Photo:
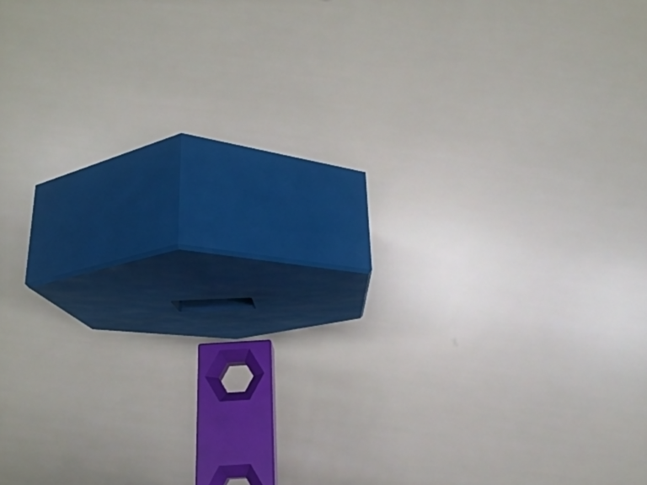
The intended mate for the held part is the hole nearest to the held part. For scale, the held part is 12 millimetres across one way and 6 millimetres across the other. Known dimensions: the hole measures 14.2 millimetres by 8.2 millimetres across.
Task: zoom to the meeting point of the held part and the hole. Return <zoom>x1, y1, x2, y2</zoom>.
<zoom>100, 195, 390, 485</zoom>
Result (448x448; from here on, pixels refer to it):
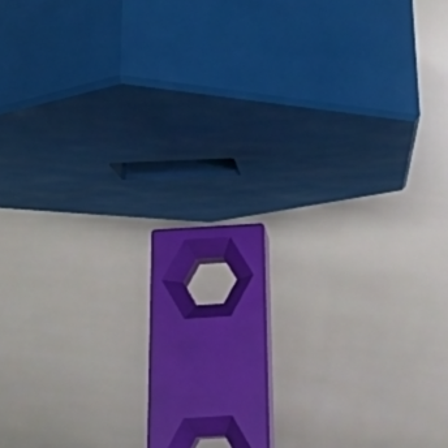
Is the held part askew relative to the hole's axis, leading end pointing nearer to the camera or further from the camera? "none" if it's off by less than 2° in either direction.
further
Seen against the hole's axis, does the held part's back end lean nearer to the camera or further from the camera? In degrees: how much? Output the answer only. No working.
4° nearer
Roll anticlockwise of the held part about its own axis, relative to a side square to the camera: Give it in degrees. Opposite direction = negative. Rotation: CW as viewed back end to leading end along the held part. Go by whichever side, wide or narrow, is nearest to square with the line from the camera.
8
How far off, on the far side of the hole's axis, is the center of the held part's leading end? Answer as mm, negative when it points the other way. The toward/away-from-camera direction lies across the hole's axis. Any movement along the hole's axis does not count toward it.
-6.5
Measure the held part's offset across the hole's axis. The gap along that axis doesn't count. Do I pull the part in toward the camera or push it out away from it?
Push it out away from the camera, 6.5 mm.
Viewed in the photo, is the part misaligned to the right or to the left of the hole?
Right
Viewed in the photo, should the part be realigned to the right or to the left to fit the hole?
Left
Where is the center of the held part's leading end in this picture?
x=211, y=233
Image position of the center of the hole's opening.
x=176, y=169
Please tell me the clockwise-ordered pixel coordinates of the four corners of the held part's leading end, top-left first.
x=150, y=228, x=264, y=222, x=269, y=237, x=161, y=243
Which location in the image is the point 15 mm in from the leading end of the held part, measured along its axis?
x=211, y=375
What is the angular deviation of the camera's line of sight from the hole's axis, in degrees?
76
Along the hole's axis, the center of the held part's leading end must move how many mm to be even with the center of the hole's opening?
8.8 mm
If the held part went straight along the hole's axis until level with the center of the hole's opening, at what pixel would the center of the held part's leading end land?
x=211, y=154
